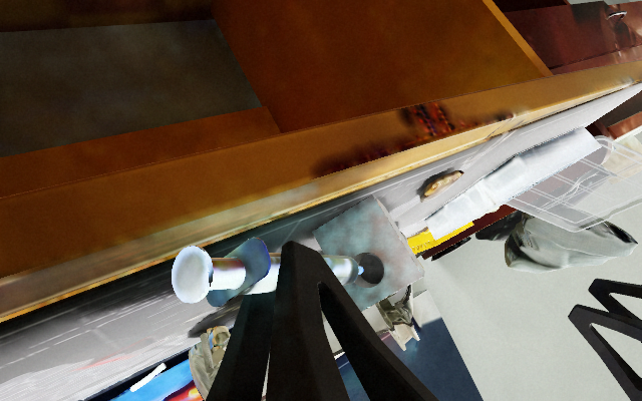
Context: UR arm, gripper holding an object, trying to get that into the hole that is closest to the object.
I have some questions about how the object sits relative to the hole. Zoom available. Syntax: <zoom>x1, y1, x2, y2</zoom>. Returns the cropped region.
<zoom>300, 220, 410, 330</zoom>
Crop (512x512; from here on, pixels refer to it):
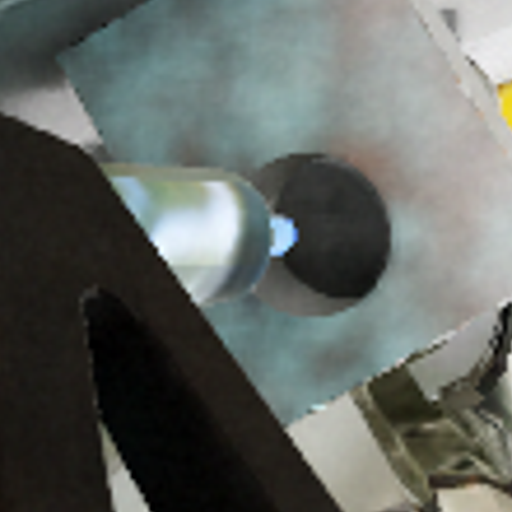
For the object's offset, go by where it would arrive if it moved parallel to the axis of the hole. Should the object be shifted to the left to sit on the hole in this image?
No
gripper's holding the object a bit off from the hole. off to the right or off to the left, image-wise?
to the left
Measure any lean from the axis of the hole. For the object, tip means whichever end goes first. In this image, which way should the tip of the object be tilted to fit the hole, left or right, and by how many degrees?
Left, 16 degrees
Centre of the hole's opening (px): (309, 234)
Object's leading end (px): (279, 233)
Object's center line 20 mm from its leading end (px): (169, 236)
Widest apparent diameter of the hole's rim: 168 px
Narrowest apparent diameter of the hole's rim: 161 px
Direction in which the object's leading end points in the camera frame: [0.54, 0.14, 0.83]
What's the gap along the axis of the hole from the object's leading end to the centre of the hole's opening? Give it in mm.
Can't tell exactly from nearly end-on: about 0 to 18 mm. A look from the side would settle it.
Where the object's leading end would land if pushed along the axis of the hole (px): (290, 231)
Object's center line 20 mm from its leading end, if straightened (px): (236, 243)
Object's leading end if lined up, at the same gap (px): (299, 236)
